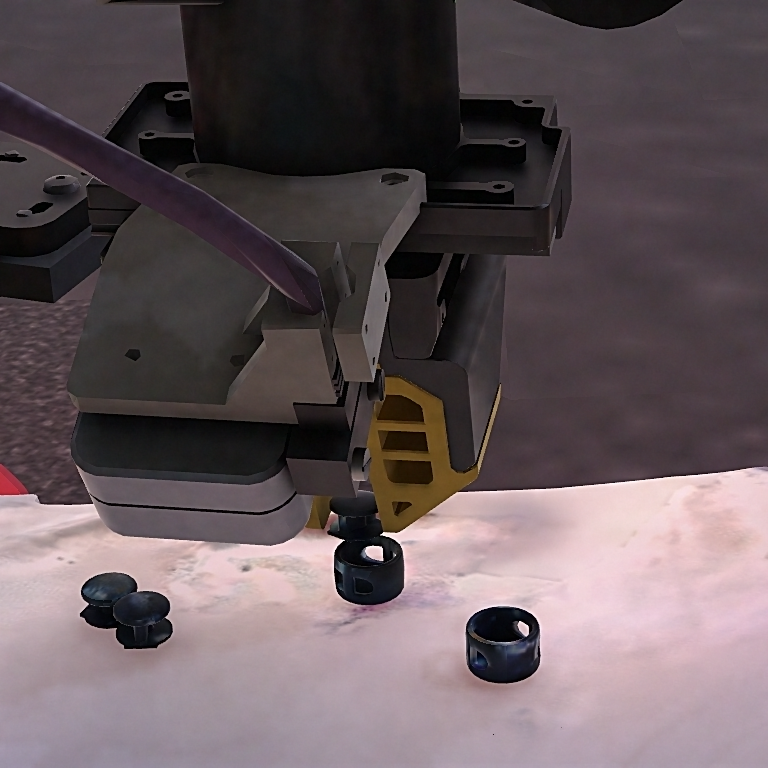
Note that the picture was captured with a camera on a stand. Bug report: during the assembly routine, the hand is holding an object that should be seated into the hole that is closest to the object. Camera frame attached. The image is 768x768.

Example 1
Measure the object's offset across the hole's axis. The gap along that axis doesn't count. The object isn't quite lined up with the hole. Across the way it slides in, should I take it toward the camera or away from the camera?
toward

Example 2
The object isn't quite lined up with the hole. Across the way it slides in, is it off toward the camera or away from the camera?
away

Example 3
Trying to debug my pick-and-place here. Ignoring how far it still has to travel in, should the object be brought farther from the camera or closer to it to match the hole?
Closer

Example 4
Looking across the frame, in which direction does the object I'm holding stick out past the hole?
To the left.

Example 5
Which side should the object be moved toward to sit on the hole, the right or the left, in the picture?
right

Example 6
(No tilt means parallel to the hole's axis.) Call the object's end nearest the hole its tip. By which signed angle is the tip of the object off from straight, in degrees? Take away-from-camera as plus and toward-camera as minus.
-7°

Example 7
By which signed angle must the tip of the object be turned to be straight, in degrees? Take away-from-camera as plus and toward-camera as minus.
+7°
